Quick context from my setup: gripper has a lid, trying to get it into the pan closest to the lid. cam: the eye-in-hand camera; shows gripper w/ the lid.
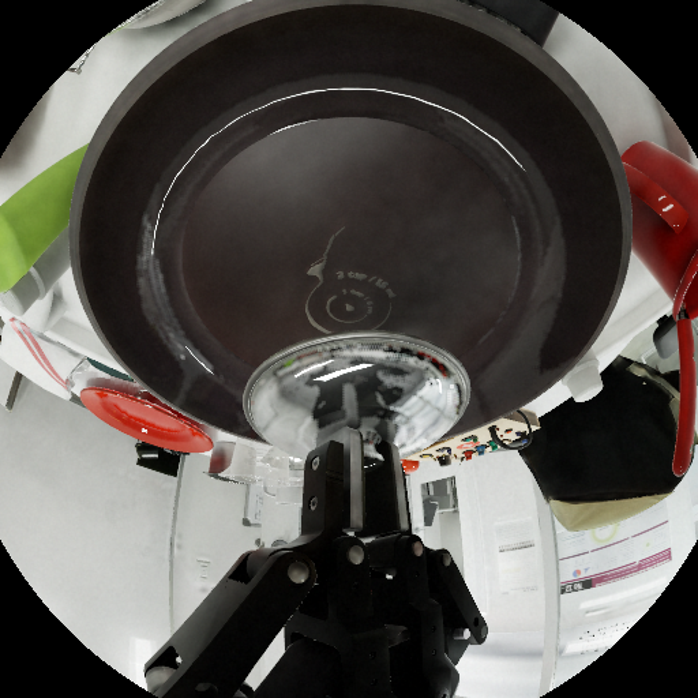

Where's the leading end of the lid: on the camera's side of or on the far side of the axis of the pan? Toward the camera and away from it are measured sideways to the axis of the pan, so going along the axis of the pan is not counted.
camera's side
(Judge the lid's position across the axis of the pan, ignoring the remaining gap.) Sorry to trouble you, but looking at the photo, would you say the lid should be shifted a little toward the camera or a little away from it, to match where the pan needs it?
away
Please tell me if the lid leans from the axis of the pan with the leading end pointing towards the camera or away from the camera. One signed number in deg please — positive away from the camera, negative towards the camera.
+9.4
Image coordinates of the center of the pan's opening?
(354, 372)
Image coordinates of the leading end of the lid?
(358, 415)
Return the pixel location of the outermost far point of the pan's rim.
(357, 450)
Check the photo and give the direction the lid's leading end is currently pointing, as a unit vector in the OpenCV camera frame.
[-0.04, -0.69, 0.72]
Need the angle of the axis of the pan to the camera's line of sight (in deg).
58.0 degrees
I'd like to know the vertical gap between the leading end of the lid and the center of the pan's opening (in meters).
0.0314 m
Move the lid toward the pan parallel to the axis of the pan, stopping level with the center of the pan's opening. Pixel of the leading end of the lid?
(356, 355)
